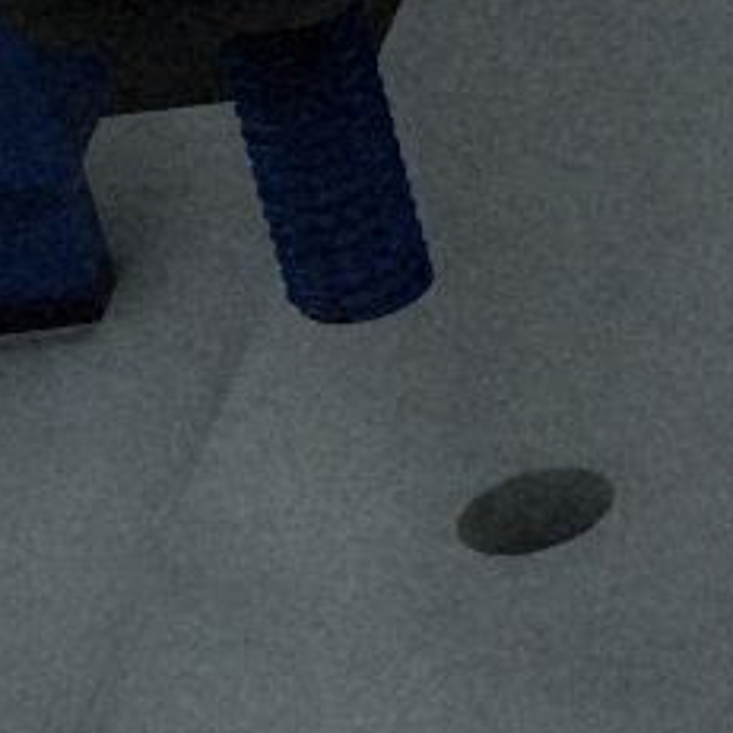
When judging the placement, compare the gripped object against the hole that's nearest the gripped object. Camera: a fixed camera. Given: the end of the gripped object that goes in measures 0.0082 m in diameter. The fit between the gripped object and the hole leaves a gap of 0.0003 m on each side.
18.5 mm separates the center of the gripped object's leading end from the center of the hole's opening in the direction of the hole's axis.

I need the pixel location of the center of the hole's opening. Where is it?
[534, 509]
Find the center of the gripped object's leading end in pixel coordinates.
[362, 289]
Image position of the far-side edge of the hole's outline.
[523, 471]
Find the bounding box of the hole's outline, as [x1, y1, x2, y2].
[457, 466, 611, 553]
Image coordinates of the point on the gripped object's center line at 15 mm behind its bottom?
[293, 50]
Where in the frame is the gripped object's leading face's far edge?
[352, 255]
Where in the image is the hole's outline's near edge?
[546, 546]
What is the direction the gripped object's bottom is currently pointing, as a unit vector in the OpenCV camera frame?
[0.23, 0.83, 0.51]
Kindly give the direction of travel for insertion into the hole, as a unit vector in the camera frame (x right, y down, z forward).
[0.24, 0.83, 0.51]
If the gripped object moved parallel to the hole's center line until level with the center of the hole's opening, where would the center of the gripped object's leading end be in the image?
[447, 574]
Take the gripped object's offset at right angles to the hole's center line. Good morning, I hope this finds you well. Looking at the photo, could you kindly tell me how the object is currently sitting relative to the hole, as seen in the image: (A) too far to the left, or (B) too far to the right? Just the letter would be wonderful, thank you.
A
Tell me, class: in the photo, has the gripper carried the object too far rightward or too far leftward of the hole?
It has carried it too far leftward.
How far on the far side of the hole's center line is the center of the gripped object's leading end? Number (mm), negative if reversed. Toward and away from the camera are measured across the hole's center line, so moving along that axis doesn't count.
-4.3
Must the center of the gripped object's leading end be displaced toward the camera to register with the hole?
no
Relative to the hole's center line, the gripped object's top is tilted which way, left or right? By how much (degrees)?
right, 1 degree
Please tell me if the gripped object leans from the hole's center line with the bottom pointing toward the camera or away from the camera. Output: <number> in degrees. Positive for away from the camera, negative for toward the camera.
0
